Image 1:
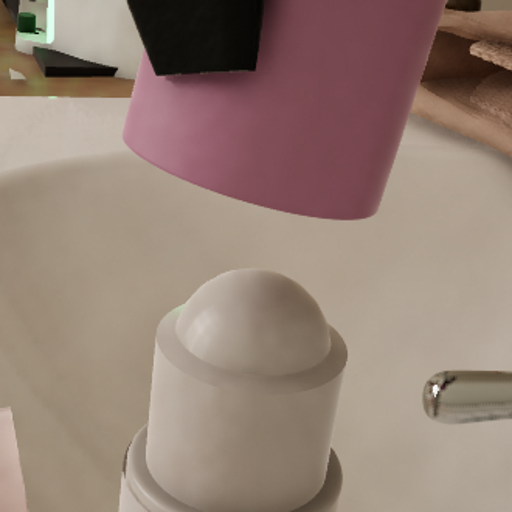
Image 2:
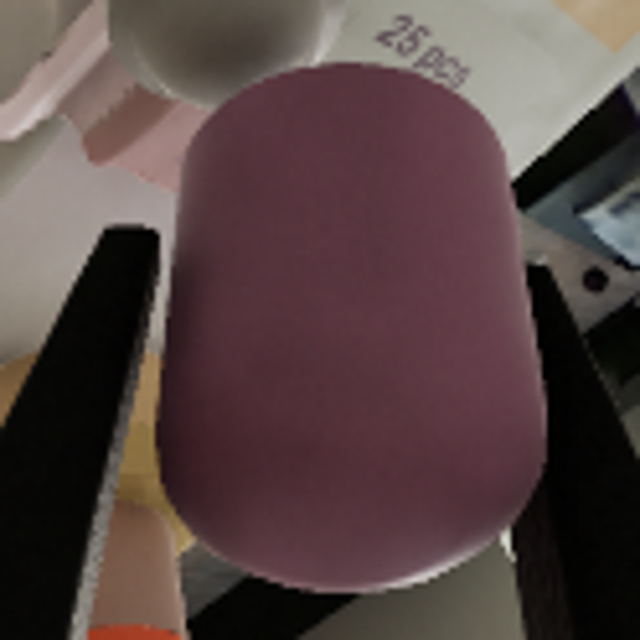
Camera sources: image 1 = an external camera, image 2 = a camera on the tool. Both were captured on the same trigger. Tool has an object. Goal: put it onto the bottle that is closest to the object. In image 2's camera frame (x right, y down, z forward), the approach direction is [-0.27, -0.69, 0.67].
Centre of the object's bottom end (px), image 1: (251, 171)
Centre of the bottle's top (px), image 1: (261, 278)
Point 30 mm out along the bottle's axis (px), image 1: (287, 87)
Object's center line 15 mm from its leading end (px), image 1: (282, 65)
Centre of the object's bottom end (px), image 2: (345, 188)
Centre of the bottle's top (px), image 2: (245, 79)
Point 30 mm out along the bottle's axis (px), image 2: (294, 273)
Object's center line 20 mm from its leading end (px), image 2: (350, 331)
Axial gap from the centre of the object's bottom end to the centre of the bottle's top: 0.0198 m
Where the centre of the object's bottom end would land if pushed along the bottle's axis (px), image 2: (309, 69)
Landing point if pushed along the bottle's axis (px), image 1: (235, 296)
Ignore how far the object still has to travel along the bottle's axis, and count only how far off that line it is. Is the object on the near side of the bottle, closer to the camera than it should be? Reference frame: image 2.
No
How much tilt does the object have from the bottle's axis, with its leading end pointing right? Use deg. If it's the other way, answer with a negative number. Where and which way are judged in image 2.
11
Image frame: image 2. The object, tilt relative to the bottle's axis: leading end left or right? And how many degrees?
11° right
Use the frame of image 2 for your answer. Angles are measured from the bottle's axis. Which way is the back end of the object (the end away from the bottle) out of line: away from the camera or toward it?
Toward it
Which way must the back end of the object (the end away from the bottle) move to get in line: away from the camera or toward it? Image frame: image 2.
Away from the camera
